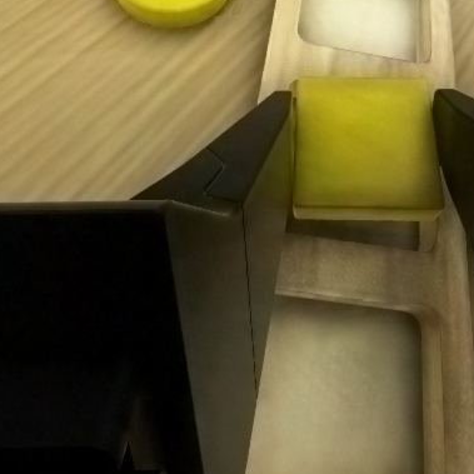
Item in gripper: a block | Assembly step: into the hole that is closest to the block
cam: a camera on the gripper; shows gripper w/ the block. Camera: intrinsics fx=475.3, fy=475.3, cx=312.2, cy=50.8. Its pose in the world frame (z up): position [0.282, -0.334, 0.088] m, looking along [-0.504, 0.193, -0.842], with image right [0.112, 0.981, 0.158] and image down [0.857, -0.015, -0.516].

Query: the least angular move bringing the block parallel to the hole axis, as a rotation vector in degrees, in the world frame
[-8, 3, 0]
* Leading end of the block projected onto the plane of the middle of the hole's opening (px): (358, 158)
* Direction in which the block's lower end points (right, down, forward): [-0.01, 0.55, 0.83]

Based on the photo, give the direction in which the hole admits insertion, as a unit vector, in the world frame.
[0.00, 0.00, -1.00]

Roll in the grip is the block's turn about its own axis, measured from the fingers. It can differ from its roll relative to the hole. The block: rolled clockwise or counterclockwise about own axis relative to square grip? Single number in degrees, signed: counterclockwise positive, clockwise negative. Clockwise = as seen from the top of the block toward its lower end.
-2

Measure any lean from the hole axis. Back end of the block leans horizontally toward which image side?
Left

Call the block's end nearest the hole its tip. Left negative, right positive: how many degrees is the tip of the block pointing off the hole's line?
9°

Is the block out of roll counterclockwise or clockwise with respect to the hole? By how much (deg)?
Counterclockwise, 5°

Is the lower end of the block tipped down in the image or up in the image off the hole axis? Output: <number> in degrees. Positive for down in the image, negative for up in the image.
2
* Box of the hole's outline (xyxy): [266, 75, 438, 254]

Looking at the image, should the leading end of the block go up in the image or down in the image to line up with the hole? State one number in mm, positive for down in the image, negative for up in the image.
0.0
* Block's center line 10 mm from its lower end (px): (365, 137)
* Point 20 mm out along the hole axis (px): (381, 127)
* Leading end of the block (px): (361, 154)
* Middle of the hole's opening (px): (358, 158)

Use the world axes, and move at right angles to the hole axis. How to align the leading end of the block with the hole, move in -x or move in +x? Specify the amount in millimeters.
0.0 mm
